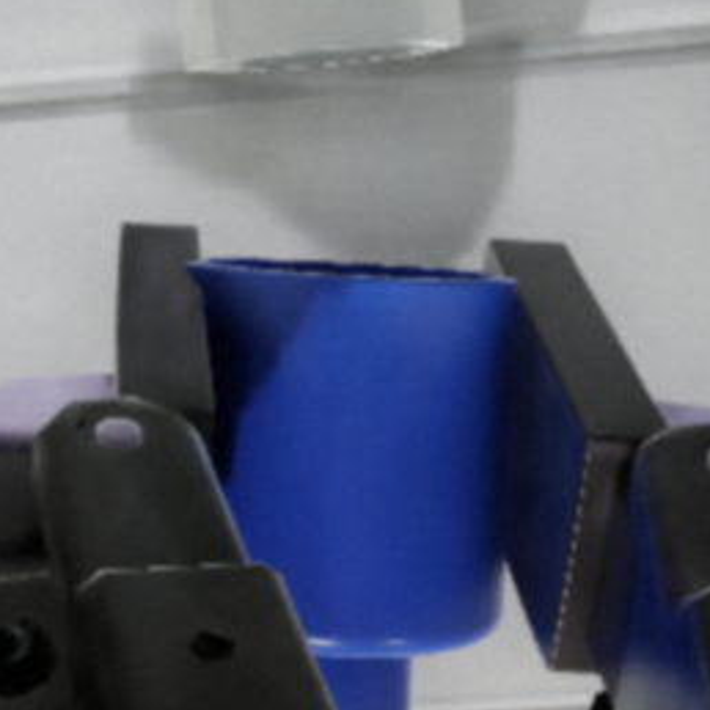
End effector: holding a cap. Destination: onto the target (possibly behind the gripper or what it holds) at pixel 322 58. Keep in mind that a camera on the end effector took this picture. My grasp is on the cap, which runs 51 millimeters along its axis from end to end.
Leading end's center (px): [347, 268]
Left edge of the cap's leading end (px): [177, 259]
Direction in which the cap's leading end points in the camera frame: [0.05, -1.00, 0.03]
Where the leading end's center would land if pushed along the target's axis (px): [328, 56]
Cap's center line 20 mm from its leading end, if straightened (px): [367, 492]

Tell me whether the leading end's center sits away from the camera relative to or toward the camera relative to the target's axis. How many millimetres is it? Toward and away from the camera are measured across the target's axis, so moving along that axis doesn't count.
Can't tell exactly from this view: probably between 11.0 mm toward and 6.0 mm away. I'd look again from closer, or from another side.

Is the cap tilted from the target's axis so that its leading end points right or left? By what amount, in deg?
Right, 7°

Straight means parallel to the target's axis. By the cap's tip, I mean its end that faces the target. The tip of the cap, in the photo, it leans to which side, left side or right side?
right
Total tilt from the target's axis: 7°
